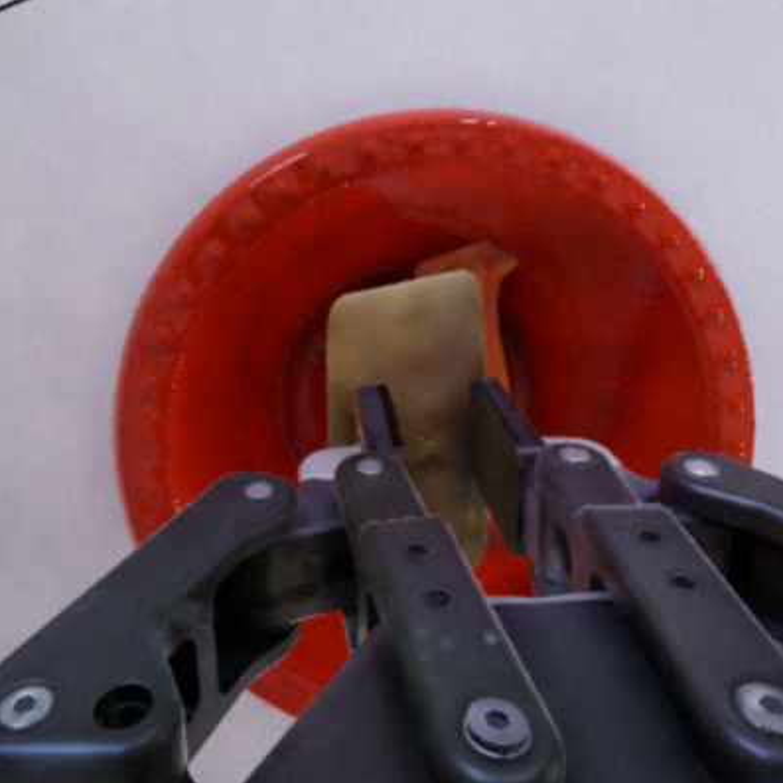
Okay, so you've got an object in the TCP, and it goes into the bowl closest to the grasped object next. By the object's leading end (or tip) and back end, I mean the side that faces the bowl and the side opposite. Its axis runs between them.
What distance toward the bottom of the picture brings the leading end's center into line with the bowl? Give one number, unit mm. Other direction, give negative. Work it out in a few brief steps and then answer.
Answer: Leading end at [406, 423], bowl at [447, 438]
Gap along the axis ≈ 1.0 mm
Pushed straight in, it lands at [405, 422]
Its miss has a component of 17.1 px toward the top of the picture
Scale that way ≈ 4.38 px/mm
Offset = 17.1 / 4.38 = 3.9 mm
Answer: +3.9
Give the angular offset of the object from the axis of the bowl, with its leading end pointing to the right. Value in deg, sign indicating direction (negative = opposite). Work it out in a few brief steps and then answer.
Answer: Leading end at [406, 423]
10 mm back along its center line: [416, 436]
If it were straight, that would be at [415, 435]
The difference has a component of 0.5 px to the right
At about 4.71 px/mm, that's 0.5 / 4.71 = 0.1 mm
Its back end leans asin(0.1 / 10) = 1° that way, so its leading end points to the left
Answer: -1
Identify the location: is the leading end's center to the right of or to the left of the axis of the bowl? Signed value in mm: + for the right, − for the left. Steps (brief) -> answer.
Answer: Leading end at [406, 423], bowl at [447, 438]
Gap along the axis ≈ 1.0 mm
Pushed straight in, it lands at [405, 422]
Its miss has a component of 42.0 px to the left
Scale that way ≈ 4.39 px/mm
Offset = 42.0 / 4.39 = 9.6 mm
Answer: -9.6
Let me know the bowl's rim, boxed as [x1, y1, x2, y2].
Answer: [172, 167, 708, 700]
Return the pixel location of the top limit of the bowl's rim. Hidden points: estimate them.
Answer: [450, 161]
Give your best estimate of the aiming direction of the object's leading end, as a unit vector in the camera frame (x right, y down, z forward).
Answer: [-0.08, -0.09, 0.99]
